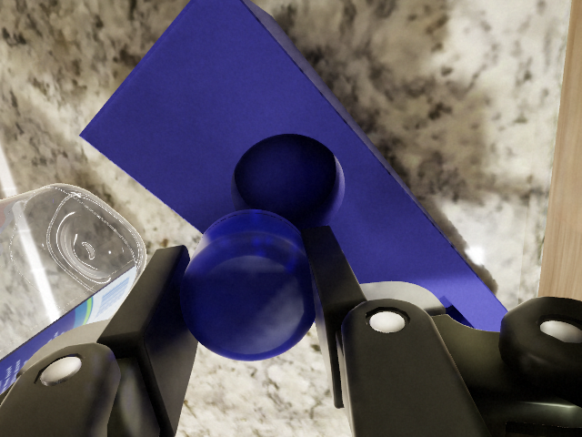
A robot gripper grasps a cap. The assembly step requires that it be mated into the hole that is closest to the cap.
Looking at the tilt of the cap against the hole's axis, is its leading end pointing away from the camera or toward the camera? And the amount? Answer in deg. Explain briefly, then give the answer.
Leading end at (253, 264)
20 mm back along its center line: (250, 301)
If it were straight, that would be at (250, 317)
The difference has a component of 14.4 px toward the camera
At about 3.66 px/mm, that's 14.4 / 3.66 = 3.9 mm
Its rear end leans asin(3.9 / 20) = 11° that way, so its leading end points away from the camera
Answer: Away, 11 degrees
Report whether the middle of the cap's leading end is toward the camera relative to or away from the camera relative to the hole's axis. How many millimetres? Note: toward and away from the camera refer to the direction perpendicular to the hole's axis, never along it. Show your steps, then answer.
Leading end at (253, 264), hole at (288, 190)
Gap along the axis ≈ 12.6 mm
Pushed straight in, it lands at (254, 240)
Its miss has a component of 48.4 px away from the camera
Scale that way ≈ 3.12 px/mm
Offset = 48.4 / 3.12 = 15.5 mm
Answer: Away, 15.5 mm
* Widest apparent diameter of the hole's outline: 114 px
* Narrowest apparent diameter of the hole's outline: 105 px
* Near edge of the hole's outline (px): (287, 133)
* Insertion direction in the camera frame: [-0.07, -0.45, 0.89]
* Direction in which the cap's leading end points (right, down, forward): [-0.07, -0.26, 0.96]
